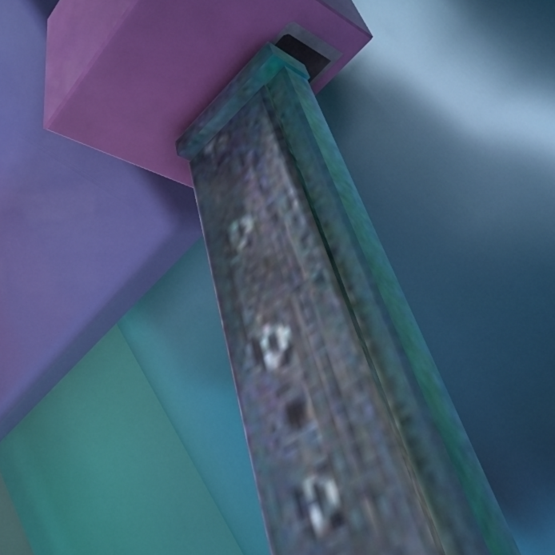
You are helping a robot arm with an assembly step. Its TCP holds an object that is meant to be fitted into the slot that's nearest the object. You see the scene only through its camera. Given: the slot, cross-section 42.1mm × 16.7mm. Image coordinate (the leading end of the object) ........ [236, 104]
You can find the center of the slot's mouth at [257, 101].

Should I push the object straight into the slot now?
Not yet. Move the object 5.8 mm to the right and 3.0 mm away from the viewer. Then guide it straight in.
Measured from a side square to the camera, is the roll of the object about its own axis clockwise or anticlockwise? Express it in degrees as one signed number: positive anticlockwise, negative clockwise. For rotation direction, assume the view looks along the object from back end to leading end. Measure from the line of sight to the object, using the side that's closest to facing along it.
36
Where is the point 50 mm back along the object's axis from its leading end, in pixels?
[281, 249]
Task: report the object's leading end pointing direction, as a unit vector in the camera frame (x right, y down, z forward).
[-0.19, -0.73, 0.66]
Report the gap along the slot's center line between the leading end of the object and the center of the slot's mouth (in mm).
1.7 mm
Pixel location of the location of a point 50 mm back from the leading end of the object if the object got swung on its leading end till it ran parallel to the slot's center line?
[278, 249]
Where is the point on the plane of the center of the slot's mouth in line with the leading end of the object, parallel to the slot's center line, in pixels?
[235, 100]
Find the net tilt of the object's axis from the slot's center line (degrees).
1°
